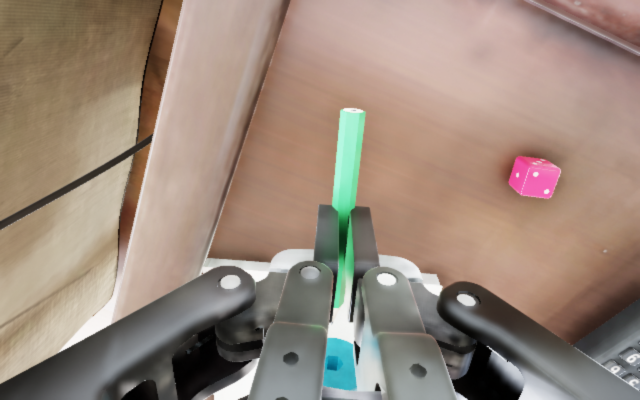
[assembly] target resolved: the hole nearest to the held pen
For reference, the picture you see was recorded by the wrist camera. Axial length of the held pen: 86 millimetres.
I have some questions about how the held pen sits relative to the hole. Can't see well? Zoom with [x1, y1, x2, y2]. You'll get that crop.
[270, 300, 370, 400]
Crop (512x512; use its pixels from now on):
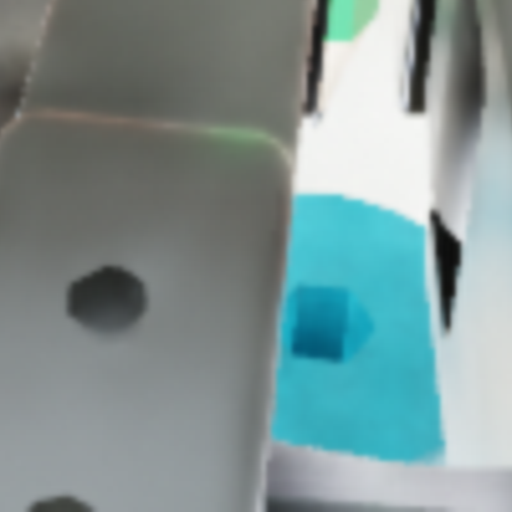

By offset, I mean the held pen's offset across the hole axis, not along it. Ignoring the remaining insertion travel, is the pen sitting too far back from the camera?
No.

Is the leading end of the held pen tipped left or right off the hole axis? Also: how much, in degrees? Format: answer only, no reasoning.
0°
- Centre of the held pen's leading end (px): (314, 128)
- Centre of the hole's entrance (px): (322, 322)
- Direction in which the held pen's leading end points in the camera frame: [-0.07, 0.91, 0.40]
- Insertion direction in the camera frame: [-0.07, 0.91, 0.42]
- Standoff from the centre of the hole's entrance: 23.2 mm
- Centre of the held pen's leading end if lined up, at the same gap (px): (348, 108)
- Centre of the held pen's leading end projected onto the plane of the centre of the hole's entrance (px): (290, 343)
